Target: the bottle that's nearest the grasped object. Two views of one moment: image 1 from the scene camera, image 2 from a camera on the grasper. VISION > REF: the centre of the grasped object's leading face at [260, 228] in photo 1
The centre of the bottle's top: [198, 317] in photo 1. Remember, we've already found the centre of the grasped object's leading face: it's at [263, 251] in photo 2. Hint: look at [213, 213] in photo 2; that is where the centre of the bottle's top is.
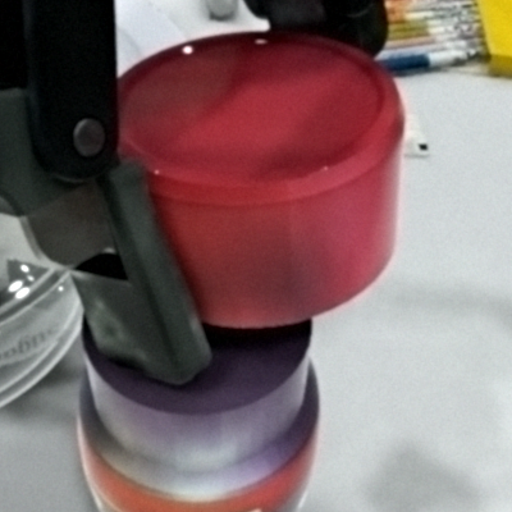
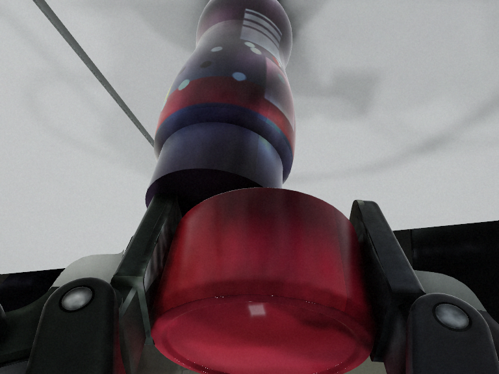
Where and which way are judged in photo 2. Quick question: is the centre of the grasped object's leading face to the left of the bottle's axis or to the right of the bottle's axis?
Right

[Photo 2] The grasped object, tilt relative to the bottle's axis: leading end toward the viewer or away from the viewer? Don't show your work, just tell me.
Away

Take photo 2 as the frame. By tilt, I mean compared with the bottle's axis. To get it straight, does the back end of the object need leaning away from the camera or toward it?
Away from the camera
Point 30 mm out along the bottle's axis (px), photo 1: [194, 192]
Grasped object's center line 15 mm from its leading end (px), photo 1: [254, 158]
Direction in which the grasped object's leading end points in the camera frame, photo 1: [0.03, 0.76, 0.65]
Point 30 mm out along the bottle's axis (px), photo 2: [195, 311]
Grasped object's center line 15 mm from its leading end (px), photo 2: [261, 299]
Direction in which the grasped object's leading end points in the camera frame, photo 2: [0.08, -0.69, 0.72]
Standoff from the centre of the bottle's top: 11 mm
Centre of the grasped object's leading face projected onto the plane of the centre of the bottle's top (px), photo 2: [266, 217]
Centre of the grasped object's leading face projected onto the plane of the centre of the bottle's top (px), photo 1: [258, 270]

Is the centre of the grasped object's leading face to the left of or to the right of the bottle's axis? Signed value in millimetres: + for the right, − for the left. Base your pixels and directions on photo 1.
11

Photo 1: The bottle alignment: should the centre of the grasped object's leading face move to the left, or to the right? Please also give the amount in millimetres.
11 mm left
